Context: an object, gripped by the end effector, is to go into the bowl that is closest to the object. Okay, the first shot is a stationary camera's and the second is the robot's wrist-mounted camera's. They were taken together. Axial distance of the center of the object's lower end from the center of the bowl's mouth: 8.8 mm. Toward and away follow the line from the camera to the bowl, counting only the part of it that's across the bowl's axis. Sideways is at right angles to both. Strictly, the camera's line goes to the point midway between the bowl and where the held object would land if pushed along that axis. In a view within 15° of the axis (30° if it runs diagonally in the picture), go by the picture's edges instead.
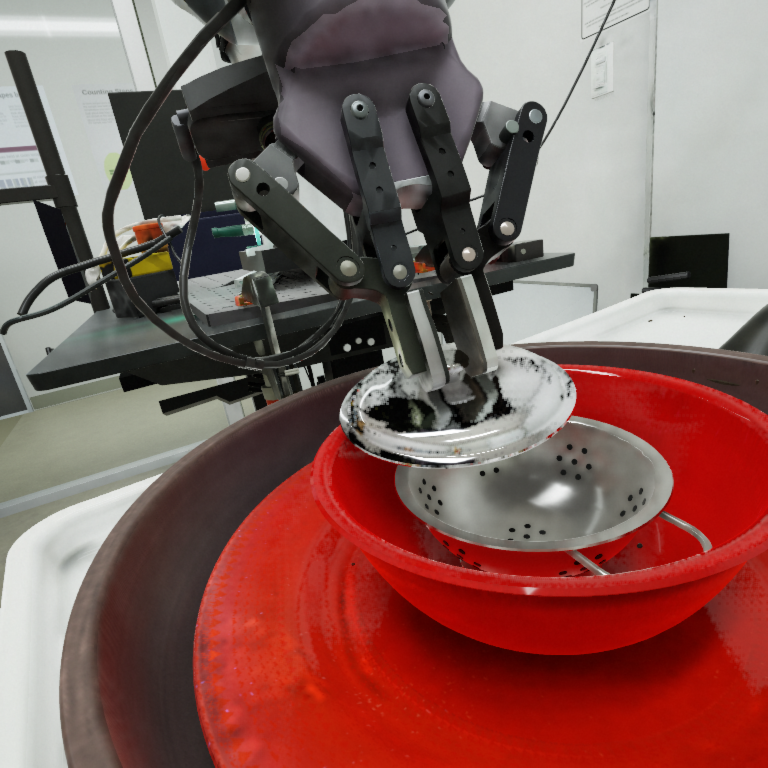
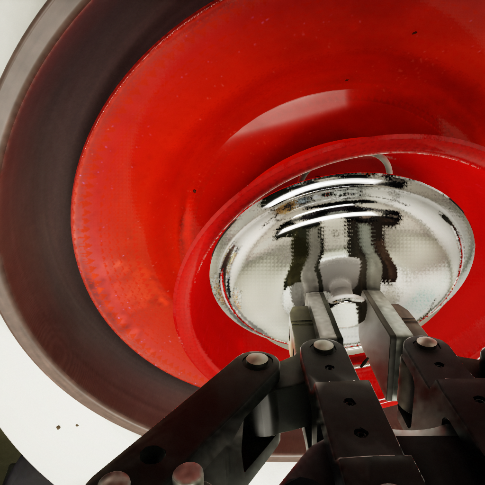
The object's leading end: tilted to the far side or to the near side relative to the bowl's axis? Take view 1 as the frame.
Far side
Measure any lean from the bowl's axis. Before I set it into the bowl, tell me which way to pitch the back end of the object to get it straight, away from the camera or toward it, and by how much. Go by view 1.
Away from the camera by 9°
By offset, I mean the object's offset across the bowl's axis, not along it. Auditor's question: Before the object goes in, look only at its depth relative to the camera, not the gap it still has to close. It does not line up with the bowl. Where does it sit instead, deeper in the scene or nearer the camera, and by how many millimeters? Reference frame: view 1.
Deeper in the scene, 20.7 mm
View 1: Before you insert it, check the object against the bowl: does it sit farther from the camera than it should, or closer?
Farther
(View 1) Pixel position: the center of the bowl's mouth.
[524, 432]
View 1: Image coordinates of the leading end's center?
[452, 396]
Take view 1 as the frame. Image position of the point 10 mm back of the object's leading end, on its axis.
[450, 375]
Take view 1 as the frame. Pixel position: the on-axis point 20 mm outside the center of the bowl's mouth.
[521, 382]
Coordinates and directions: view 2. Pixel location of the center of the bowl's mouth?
[362, 310]
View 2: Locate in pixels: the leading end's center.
[337, 275]
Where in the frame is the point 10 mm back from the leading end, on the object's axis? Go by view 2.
[341, 296]
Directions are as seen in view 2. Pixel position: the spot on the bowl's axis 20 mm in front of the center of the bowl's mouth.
[375, 346]
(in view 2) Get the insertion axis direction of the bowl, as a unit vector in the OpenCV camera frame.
[-0.07, -0.61, 0.79]
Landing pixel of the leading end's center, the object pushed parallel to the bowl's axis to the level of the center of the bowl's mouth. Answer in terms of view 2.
[332, 260]
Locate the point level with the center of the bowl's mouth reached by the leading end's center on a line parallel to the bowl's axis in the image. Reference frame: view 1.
[455, 415]
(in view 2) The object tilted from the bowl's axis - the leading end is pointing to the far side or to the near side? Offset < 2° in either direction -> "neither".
Near side
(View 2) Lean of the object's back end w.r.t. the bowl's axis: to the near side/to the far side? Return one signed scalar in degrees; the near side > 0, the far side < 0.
-6
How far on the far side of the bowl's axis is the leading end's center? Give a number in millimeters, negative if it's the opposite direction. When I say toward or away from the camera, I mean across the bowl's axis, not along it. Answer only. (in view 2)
-33.3
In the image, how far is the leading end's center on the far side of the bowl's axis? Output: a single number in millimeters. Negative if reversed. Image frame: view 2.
-33.3
